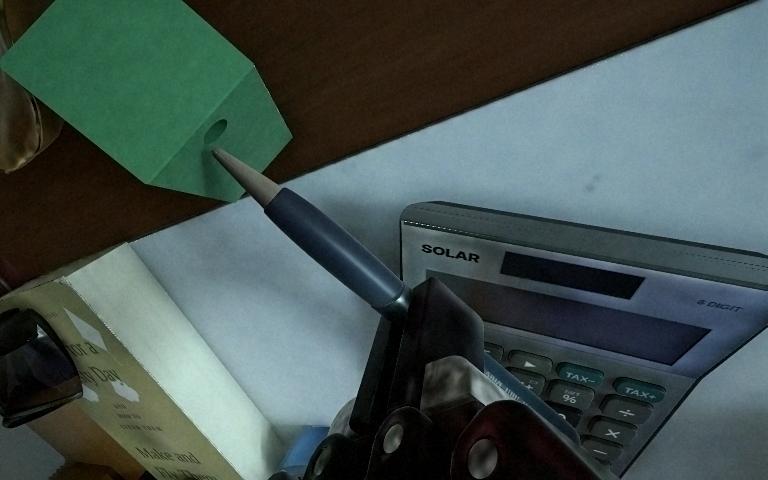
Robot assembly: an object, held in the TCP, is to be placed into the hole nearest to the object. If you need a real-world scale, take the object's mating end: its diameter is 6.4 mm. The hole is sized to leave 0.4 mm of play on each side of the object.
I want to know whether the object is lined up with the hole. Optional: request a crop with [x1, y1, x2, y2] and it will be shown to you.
[140, 70, 350, 280]
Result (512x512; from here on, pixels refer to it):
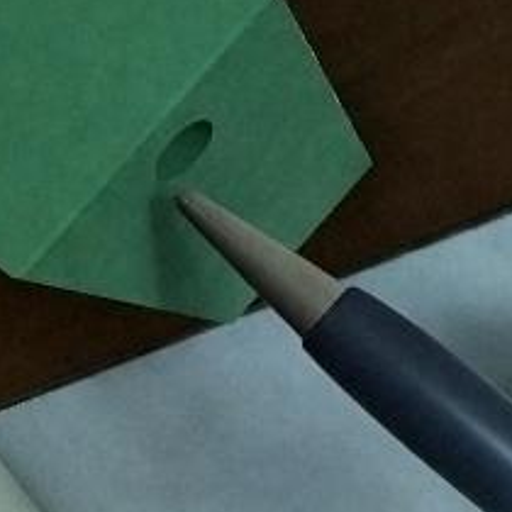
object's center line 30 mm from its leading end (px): [431, 405]
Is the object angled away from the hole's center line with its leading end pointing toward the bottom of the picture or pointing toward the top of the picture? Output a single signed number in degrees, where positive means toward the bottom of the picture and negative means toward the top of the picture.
0
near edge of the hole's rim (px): [171, 139]
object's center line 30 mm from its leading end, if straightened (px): [434, 407]
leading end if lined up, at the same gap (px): [210, 173]
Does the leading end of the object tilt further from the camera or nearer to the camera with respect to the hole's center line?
nearer
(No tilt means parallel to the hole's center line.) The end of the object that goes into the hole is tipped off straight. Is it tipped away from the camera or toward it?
toward
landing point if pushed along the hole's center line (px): [149, 169]
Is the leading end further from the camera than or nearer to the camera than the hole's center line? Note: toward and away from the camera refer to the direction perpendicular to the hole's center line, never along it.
nearer
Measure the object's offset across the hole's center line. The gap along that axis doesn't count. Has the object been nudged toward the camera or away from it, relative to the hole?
Toward it
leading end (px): [177, 192]
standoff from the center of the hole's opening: 3 mm
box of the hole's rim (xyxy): [154, 119, 212, 181]
